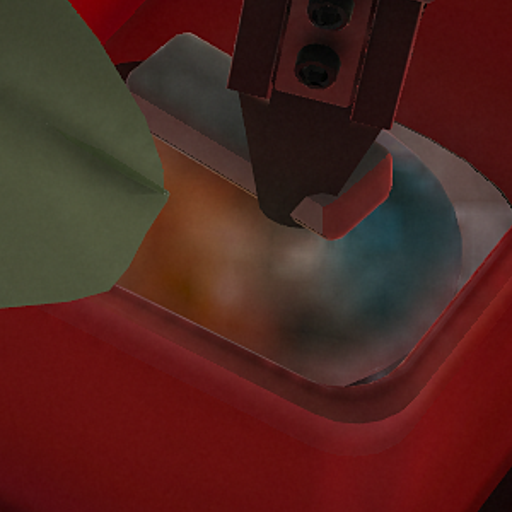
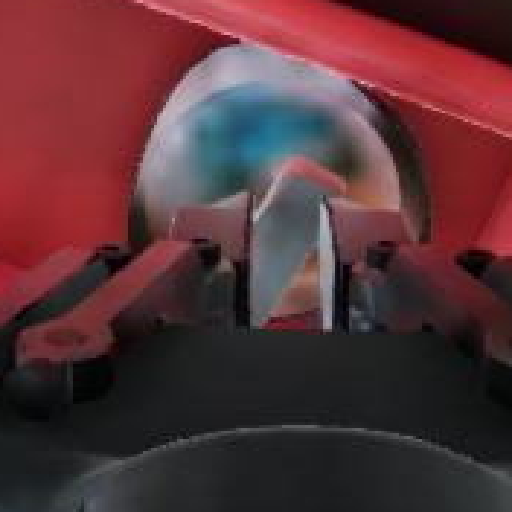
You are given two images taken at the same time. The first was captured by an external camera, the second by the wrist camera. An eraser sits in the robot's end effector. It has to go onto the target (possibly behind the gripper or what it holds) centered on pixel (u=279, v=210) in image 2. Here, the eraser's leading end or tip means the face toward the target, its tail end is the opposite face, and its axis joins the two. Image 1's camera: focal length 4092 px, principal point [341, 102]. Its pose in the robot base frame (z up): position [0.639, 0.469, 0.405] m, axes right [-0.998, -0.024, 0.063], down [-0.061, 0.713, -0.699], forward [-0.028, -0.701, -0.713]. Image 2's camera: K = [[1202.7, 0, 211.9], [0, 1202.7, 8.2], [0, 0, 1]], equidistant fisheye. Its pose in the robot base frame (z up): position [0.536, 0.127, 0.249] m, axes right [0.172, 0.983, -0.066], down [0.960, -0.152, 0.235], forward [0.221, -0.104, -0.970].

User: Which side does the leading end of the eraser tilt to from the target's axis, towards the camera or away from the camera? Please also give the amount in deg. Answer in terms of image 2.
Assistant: Towards, 3°
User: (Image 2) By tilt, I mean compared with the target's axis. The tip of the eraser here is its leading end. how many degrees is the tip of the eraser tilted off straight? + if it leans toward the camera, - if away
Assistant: +3°
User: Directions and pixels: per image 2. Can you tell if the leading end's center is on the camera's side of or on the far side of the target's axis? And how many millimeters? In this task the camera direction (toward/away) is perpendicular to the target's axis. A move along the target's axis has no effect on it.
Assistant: 0 mm
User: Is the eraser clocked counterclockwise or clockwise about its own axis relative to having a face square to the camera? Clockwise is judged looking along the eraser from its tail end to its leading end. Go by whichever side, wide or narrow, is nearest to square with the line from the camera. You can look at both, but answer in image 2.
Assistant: Clockwise
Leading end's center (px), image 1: [257, 160]
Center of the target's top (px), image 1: [250, 230]
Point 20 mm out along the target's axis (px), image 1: [257, 123]
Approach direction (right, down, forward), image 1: [-0.06, 0.70, 0.71]
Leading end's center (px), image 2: [276, 234]
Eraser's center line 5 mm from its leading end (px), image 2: [275, 245]
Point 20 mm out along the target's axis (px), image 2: [277, 250]
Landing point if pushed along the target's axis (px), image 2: [277, 209]
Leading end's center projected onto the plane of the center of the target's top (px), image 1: [253, 228]
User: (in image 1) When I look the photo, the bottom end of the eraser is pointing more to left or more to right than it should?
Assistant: right
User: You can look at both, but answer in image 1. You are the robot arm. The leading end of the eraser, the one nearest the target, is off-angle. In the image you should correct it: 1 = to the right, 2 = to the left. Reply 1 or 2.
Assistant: 2
